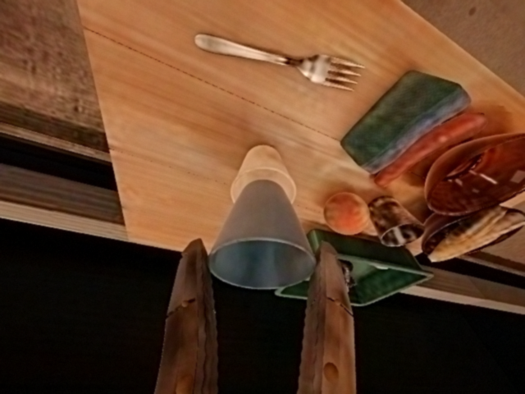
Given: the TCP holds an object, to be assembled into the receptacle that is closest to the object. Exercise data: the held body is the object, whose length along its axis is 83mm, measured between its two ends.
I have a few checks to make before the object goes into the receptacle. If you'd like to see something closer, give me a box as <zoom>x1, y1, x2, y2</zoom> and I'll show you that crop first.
<zoom>140, 80, 360, 300</zoom>
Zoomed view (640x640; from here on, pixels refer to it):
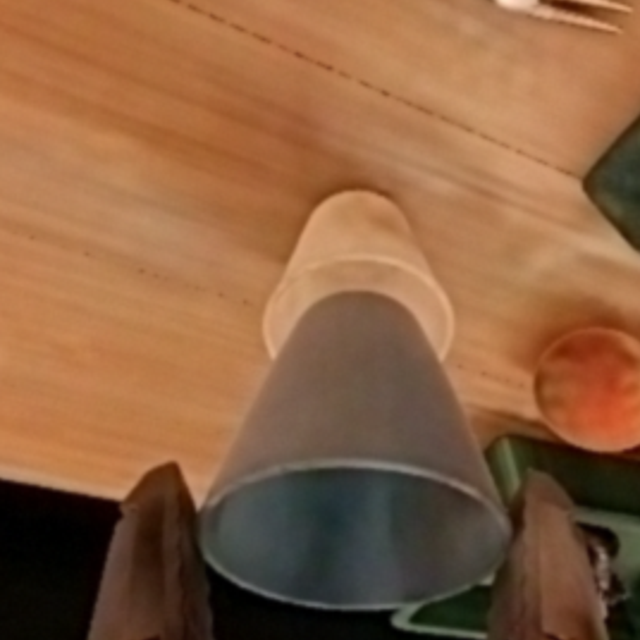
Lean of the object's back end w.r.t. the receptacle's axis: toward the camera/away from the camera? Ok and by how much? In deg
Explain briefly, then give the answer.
Leading end at (358, 338)
50 mm back along its center line: (355, 447)
If it were straight, that would be at (358, 447)
The difference has a component of 0.7 px away from the camera
At about 1.94 px/mm, that's 0.7 / 1.94 = 0.4 mm
Its back end leans asin(0.4 / 50) = 0° that way
So: 0 deg
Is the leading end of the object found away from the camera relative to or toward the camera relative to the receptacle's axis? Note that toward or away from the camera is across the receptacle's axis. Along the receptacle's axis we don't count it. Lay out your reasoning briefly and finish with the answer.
Leading end at (358, 338), receptacle at (358, 336)
Gap along the axis ≈ 32.5 mm
Pushed straight in, it lands at (358, 288)
Its miss has a component of 48.7 px toward the camera
Scale that way ≈ 1.73 px/mm
Offset = 48.7 / 1.73 = 28.2 mm
So: toward
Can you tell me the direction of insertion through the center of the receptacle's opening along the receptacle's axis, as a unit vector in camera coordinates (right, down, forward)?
[0.00, -0.67, 0.74]
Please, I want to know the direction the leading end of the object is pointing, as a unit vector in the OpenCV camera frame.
[0.02, -0.68, 0.74]
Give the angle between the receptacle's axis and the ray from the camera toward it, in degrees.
42 deg
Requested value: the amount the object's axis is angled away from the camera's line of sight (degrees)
42 deg
